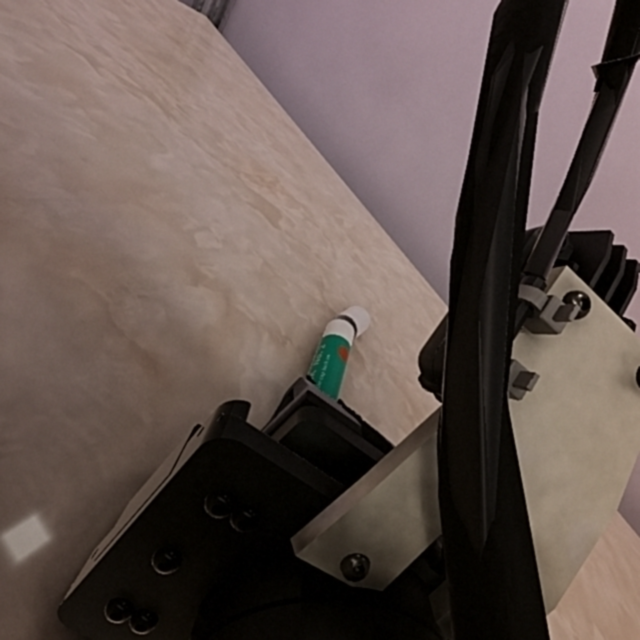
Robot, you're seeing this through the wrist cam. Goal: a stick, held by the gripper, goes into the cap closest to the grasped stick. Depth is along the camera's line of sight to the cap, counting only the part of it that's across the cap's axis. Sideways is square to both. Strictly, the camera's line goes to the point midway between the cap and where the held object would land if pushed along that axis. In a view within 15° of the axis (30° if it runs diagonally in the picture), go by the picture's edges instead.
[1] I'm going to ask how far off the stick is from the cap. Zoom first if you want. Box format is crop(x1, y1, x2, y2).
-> crop(250, 280, 380, 410)
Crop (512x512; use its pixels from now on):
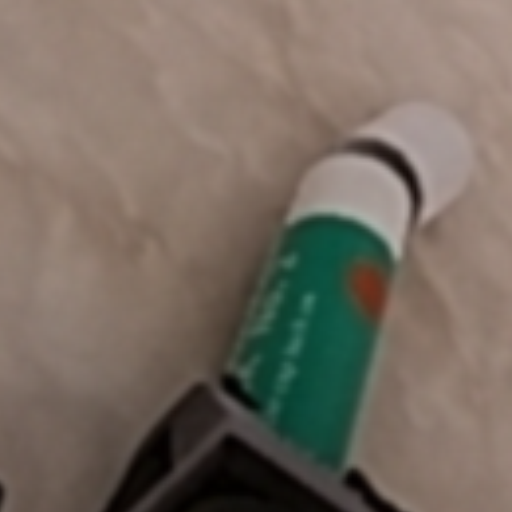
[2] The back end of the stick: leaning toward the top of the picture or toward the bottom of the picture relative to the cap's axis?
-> Down
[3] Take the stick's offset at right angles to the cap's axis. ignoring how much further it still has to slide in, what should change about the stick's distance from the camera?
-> make it farther
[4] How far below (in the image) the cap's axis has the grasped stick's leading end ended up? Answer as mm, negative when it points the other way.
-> -0.4
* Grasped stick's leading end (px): (356, 198)
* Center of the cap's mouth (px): (370, 191)
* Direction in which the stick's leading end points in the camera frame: [0.24, -0.59, 0.77]
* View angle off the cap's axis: 33°
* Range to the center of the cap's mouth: 22.6 cm
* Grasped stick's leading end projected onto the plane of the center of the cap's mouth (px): (376, 183)
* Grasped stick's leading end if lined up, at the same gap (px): (349, 205)
